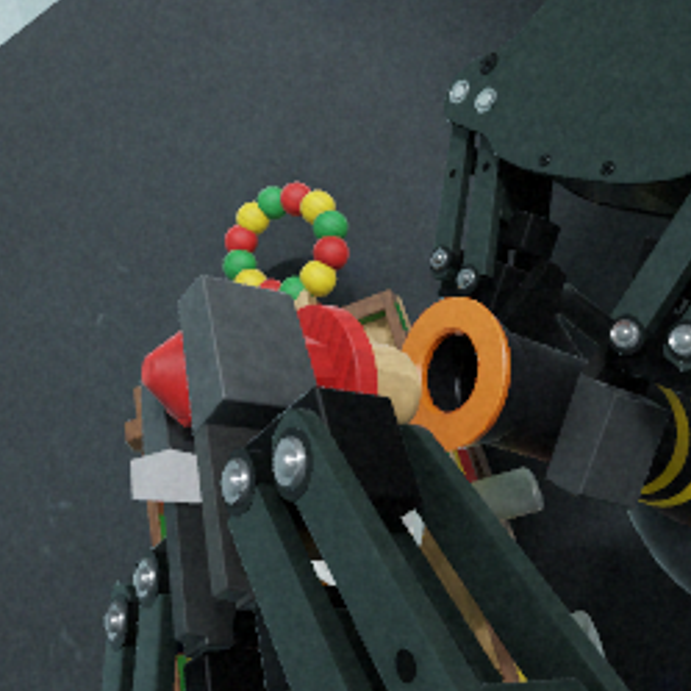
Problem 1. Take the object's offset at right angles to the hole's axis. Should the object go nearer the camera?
No

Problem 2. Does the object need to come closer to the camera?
No.

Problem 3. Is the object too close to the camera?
Yes.

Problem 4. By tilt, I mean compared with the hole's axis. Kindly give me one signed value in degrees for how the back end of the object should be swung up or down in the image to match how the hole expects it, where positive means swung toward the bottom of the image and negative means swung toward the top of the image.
-9°

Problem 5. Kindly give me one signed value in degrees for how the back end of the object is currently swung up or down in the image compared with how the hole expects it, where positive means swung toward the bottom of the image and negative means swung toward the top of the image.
+9°

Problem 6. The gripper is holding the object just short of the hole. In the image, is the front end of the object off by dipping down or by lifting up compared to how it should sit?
up

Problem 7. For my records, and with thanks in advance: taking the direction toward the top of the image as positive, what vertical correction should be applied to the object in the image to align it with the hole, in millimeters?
+5.6 mm

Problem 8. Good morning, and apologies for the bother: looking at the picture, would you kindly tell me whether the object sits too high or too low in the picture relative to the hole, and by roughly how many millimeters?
Too low, by 5.6 mm

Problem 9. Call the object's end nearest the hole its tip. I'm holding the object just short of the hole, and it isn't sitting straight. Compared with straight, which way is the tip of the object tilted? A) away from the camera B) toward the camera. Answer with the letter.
A

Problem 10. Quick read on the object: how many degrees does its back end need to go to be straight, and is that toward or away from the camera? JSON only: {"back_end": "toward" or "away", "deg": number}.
{"back_end": "away", "deg": 5}
